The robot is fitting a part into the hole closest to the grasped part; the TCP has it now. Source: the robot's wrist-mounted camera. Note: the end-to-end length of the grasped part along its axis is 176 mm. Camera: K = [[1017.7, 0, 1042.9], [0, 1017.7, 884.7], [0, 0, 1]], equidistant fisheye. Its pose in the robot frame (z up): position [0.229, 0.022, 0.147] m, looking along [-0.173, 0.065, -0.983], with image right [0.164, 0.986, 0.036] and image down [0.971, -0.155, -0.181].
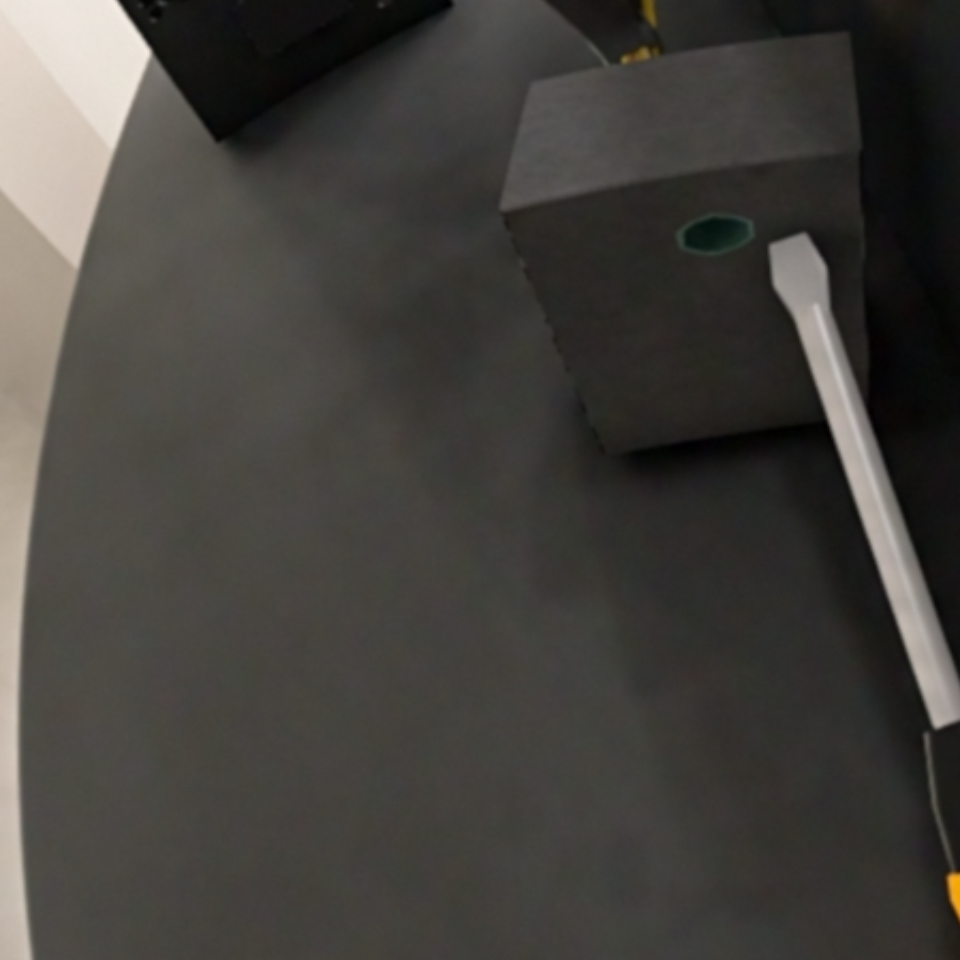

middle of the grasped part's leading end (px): [787, 240]
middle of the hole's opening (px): [715, 234]
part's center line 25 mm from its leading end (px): [837, 386]
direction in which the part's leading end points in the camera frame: [-0.33, -0.94, -0.12]
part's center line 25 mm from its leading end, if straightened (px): [794, 368]
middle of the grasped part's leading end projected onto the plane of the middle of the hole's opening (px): [787, 229]

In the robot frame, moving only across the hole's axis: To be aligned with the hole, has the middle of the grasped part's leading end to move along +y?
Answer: no

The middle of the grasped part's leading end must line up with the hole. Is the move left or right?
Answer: left

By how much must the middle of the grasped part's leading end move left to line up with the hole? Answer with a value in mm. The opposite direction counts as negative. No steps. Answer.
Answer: 10.1

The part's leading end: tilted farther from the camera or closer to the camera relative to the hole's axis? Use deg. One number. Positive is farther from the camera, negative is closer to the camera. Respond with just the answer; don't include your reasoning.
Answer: -14

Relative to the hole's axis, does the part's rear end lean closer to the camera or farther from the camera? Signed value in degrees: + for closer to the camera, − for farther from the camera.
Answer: -14

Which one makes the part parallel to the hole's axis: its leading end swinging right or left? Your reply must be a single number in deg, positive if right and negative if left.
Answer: 13

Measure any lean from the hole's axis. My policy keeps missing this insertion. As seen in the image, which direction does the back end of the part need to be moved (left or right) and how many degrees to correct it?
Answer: Left, 13 degrees

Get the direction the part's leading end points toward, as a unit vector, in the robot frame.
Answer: [-0.94, -0.19, 0.27]

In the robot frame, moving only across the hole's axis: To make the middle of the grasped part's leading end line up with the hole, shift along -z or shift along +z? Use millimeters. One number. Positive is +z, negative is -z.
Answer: 1.8

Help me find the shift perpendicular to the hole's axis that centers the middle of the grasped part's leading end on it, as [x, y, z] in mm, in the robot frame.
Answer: [0.0, -9.9, 1.8]
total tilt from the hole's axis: 19 degrees
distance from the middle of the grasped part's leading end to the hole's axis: 10.1 mm
